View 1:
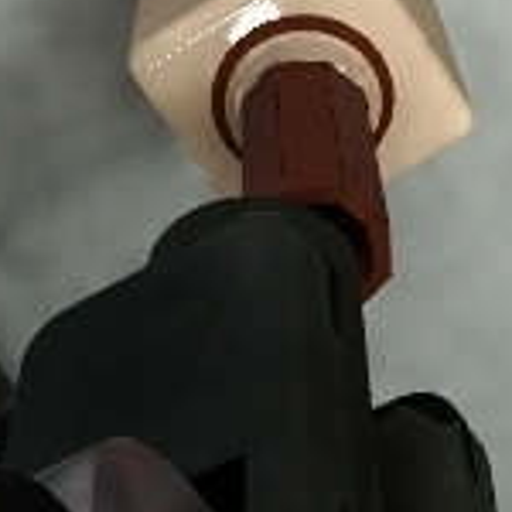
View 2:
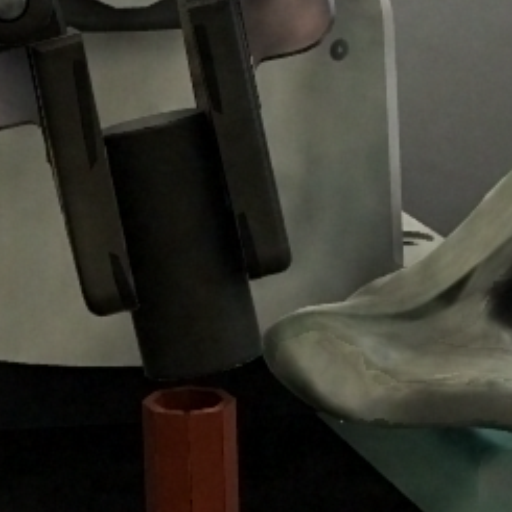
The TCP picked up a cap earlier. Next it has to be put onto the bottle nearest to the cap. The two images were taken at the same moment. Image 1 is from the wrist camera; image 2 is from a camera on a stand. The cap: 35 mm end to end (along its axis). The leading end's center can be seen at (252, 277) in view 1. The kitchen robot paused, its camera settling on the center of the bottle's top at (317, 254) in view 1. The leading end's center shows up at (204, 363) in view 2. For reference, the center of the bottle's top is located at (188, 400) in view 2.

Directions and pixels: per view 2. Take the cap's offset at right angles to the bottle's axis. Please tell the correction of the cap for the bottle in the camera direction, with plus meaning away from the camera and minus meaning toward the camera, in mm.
-4.7 mm
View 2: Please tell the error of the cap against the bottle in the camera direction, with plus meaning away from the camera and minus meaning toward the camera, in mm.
+4.7 mm
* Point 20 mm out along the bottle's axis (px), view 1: (330, 391)
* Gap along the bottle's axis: 3.8 mm
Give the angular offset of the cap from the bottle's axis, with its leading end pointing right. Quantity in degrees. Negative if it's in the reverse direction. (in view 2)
10.8
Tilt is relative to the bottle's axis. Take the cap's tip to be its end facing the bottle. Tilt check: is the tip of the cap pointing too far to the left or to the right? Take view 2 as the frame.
right
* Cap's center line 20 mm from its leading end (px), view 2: (172, 224)
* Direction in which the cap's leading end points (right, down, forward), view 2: [0.22, 0.97, 0.11]
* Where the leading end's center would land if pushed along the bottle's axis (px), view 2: (205, 388)
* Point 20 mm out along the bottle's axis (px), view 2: (183, 259)
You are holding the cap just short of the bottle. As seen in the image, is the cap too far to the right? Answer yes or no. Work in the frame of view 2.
Yes
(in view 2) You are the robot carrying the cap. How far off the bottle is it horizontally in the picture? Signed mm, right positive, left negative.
+2.4 mm
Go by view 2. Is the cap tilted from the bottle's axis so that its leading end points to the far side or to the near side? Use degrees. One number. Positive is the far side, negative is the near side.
-5.8
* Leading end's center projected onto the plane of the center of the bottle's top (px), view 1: (252, 254)
